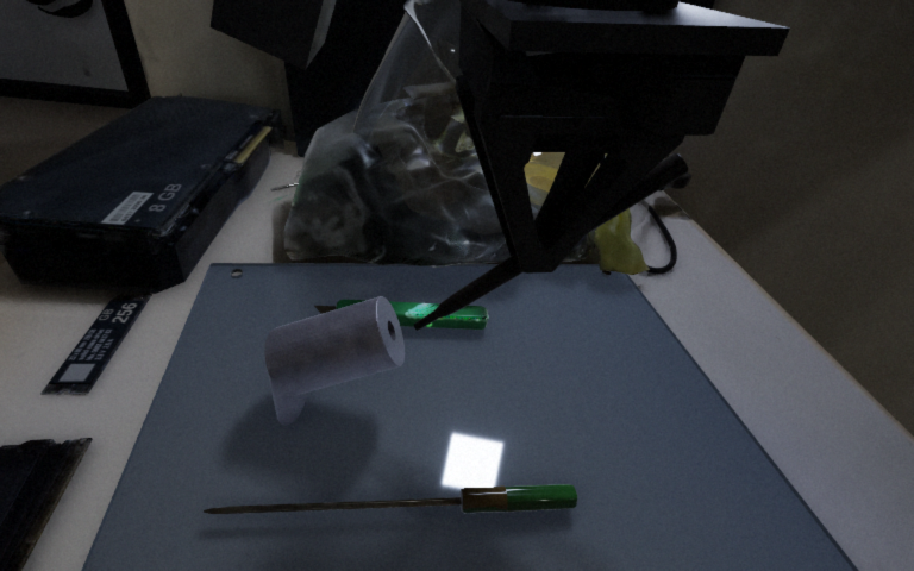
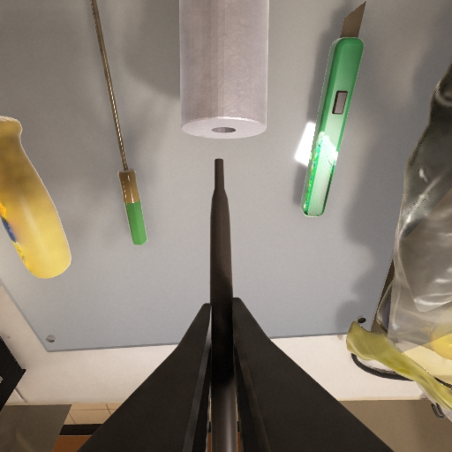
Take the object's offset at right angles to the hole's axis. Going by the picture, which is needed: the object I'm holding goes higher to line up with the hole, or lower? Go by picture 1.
higher
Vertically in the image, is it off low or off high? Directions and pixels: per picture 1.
Low
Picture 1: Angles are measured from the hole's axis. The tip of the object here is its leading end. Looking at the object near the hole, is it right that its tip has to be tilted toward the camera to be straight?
Yes
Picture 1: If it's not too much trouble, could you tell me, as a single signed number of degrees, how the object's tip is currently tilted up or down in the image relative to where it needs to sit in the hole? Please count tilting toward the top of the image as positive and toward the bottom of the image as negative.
-14°
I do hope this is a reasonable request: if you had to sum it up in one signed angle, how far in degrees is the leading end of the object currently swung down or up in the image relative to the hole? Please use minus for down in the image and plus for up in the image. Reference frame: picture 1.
-14°
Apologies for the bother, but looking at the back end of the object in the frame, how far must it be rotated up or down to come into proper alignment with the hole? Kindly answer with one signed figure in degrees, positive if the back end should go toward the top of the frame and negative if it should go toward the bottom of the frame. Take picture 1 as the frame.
-14°
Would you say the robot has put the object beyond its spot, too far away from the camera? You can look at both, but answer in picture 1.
No
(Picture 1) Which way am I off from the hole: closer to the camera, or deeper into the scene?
Closer to the camera.
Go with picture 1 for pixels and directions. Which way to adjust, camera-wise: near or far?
Far.
